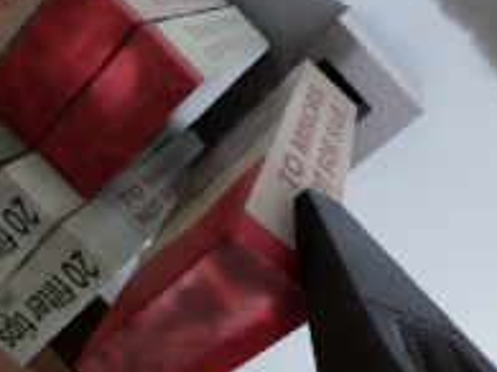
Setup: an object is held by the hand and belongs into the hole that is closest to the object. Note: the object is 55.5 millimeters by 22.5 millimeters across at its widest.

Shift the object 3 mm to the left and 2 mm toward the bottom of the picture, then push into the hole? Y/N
No. That move goes the wrong way. Swing the object's tail end 10° toward the top of the picture, pivoting on its leading end. Move the object 3 mm to the right and 2 mm toward the bottom of the picture. Then guide it straight in.

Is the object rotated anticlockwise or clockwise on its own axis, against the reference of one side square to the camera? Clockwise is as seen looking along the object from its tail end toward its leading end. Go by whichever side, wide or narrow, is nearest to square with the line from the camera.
Clockwise
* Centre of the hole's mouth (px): x=287, y=137
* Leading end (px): x=274, y=136
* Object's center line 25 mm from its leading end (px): x=257, y=174
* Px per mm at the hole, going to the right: 2.9

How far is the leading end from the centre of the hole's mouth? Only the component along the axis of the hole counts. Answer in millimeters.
Hard to tell at this size: roughly 4 to 24 mm. A closer look would help.
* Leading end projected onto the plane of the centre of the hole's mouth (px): x=278, y=130
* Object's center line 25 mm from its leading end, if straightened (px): x=255, y=160
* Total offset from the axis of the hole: 4 mm
